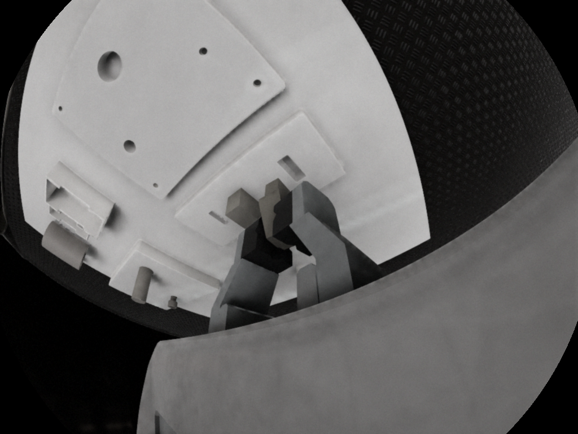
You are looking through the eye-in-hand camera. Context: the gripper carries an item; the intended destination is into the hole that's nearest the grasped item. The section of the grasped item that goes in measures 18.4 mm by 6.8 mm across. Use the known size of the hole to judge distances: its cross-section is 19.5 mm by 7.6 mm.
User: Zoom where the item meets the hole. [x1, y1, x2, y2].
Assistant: [220, 90, 350, 220]
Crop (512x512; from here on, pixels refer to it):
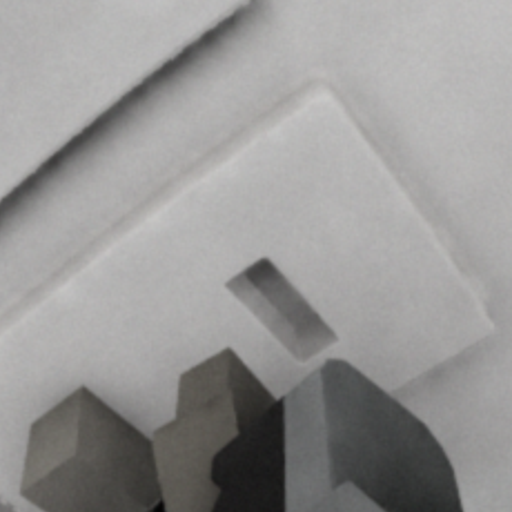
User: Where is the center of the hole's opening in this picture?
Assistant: (284, 313)
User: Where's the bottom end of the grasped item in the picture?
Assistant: (252, 413)
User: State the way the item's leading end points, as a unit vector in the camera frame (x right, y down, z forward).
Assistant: [-0.02, -0.73, 0.68]
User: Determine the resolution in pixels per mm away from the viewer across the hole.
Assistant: 5.5
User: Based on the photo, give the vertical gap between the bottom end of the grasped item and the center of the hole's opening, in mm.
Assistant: 31.2
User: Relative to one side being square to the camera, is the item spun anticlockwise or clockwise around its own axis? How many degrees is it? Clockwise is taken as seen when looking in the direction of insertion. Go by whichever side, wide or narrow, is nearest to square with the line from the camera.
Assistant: 34.5 degrees anticlockwise
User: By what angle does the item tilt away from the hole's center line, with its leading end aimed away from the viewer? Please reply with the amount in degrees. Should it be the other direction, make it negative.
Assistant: 0.9
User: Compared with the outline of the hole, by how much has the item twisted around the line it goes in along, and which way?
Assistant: Clockwise, 2.6°.
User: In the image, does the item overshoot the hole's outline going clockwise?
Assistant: Yes.
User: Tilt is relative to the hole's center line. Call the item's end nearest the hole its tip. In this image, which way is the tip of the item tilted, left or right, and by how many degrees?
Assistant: Right, 4.0 degrees
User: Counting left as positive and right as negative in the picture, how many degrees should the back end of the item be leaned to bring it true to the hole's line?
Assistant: -4.0°
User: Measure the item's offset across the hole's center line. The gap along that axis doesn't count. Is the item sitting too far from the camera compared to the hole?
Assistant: No
